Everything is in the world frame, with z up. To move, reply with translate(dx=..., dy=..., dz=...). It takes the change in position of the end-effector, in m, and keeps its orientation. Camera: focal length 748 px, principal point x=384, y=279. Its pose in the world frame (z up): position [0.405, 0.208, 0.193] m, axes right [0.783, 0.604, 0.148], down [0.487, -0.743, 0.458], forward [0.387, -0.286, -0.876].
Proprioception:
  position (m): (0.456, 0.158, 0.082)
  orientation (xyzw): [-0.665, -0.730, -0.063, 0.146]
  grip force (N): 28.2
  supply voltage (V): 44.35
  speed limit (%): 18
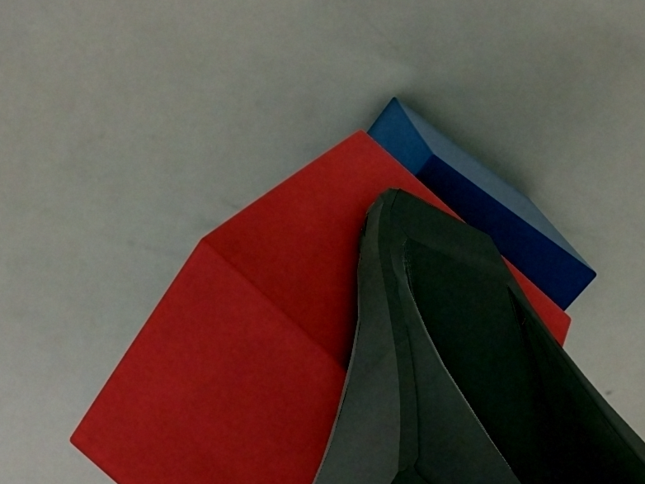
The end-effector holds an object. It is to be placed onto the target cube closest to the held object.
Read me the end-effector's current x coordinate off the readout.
0.456
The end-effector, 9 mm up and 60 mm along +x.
translate(dx=0.060, dy=0.000, dz=0.009)
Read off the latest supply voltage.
44.35 V
